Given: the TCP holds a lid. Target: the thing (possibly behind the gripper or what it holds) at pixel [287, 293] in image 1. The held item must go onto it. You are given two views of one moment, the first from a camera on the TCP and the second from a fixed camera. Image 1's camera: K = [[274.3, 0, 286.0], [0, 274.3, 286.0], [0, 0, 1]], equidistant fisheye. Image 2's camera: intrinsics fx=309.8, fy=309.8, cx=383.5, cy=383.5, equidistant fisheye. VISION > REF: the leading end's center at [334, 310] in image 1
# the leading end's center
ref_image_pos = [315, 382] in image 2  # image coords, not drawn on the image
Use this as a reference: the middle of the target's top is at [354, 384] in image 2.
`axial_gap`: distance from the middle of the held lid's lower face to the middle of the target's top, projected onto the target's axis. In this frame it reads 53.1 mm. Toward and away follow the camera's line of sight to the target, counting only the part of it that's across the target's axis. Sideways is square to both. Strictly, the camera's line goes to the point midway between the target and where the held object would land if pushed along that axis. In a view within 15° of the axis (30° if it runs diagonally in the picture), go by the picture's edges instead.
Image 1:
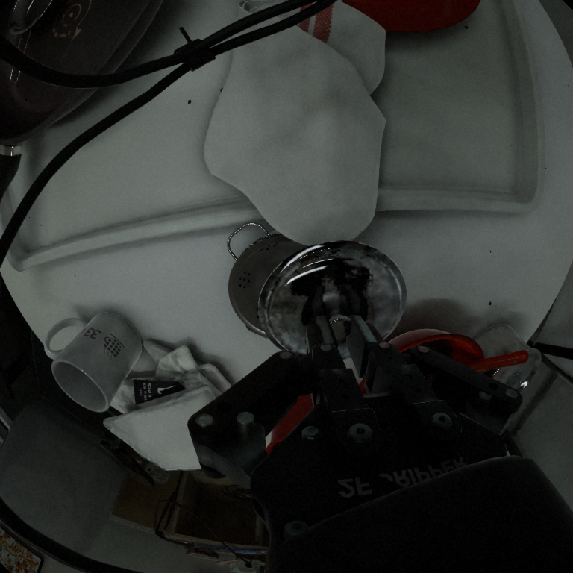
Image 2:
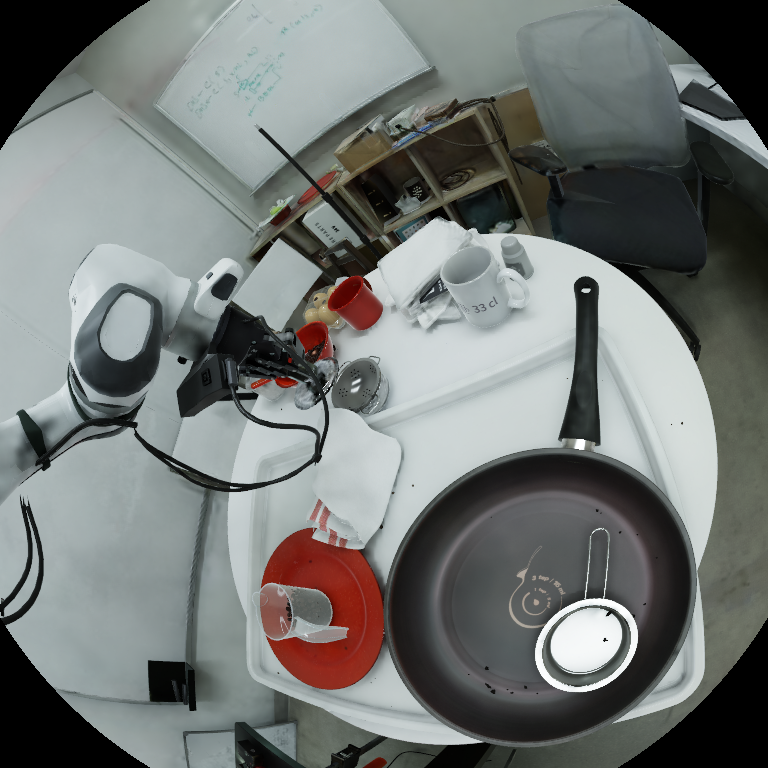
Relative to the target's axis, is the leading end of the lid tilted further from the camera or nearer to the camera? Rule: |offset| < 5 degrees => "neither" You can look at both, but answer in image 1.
Nearer
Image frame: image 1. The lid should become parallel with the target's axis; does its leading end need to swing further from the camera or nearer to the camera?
Further
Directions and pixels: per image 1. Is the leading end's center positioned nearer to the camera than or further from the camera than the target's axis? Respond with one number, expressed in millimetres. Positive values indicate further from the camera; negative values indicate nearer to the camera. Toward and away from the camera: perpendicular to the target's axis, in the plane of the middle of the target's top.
-13.0
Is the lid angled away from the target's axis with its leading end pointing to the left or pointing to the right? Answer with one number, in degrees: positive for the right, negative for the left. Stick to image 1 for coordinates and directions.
-1.7
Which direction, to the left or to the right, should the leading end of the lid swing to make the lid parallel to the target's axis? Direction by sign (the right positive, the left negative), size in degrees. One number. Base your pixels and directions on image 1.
1.7
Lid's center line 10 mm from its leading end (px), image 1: [337, 320]
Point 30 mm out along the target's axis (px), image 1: [286, 312]
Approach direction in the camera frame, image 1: [0.03, -0.45, 0.89]
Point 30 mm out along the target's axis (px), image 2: [342, 375]
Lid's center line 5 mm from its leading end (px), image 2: [313, 381]
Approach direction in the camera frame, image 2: [0.56, 0.46, 0.69]
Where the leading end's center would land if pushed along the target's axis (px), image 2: [338, 397]
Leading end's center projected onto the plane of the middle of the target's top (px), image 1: [326, 275]
